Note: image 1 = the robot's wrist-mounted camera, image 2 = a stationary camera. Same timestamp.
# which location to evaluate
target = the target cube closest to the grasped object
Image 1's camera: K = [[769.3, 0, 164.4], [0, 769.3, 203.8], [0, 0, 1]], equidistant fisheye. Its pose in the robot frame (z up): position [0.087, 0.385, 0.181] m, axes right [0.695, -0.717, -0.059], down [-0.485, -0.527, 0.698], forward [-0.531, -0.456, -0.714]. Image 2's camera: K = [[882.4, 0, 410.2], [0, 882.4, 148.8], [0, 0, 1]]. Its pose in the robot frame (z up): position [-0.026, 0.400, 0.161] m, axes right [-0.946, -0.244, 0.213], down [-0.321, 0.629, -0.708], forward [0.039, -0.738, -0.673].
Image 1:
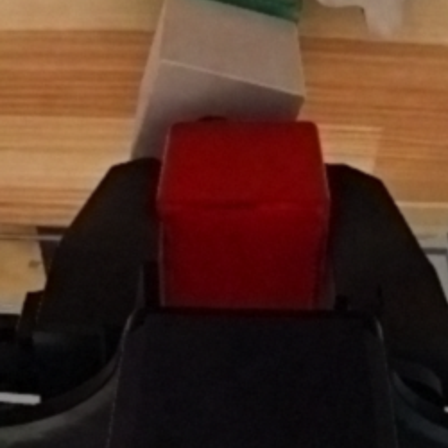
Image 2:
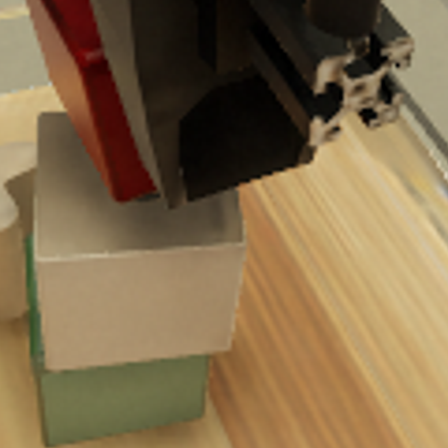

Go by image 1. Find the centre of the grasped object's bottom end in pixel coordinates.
[243, 182]
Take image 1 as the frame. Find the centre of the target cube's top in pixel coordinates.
[214, 134]
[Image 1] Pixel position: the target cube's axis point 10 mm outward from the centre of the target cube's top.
[213, 166]
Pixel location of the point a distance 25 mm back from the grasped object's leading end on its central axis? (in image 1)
[243, 258]
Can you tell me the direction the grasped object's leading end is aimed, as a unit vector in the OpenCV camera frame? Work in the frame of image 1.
[0.08, -0.57, 0.81]
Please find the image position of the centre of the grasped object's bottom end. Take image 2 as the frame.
[176, 110]
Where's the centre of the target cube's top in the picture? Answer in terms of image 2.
[138, 173]
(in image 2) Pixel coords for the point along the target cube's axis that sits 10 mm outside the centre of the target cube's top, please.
[139, 126]
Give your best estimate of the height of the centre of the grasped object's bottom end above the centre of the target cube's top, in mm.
5.4 mm
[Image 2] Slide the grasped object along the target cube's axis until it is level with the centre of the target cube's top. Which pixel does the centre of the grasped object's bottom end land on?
[175, 135]
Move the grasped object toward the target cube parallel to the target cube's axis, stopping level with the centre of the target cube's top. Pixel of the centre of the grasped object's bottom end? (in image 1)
[242, 164]
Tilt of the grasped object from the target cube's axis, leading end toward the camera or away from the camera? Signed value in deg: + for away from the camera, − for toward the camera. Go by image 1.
9.2
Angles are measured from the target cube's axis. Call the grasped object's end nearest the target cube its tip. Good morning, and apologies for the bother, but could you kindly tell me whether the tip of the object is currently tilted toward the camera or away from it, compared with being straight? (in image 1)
Away
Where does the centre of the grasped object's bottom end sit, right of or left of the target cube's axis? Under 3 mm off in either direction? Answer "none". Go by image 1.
right
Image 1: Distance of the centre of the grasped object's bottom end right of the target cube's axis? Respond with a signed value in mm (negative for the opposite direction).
6.0
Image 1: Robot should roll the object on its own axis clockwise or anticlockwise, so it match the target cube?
clockwise
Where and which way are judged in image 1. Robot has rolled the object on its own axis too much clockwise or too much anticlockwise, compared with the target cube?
anticlockwise
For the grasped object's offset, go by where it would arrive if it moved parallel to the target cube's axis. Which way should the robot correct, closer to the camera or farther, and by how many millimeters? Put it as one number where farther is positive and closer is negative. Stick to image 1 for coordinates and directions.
-8.3 mm
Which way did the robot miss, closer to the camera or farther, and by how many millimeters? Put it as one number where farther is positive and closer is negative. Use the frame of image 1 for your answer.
+8.3 mm
